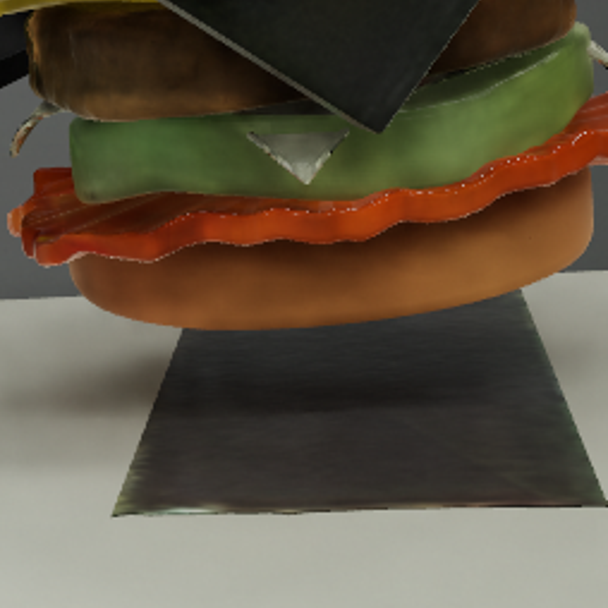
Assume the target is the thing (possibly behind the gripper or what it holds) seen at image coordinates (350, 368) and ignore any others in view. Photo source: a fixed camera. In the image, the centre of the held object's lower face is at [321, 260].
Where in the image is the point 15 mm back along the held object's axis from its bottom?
[312, 153]

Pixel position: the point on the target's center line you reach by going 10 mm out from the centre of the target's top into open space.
[348, 297]

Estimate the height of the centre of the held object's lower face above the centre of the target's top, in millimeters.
14

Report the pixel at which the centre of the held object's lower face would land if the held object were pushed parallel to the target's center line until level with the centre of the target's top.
[325, 360]

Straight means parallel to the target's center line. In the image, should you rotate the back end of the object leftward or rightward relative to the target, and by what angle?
Rightward, 2°

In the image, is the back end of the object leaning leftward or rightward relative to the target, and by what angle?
Leftward, 2°

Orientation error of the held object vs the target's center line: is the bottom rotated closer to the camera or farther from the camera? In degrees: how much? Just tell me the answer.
2° farther

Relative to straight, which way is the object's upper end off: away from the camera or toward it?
Its upper end is off toward the camera.

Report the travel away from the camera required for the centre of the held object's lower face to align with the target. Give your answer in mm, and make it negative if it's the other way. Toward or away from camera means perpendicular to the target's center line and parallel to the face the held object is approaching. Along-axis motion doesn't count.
-5

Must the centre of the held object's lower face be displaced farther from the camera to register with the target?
No
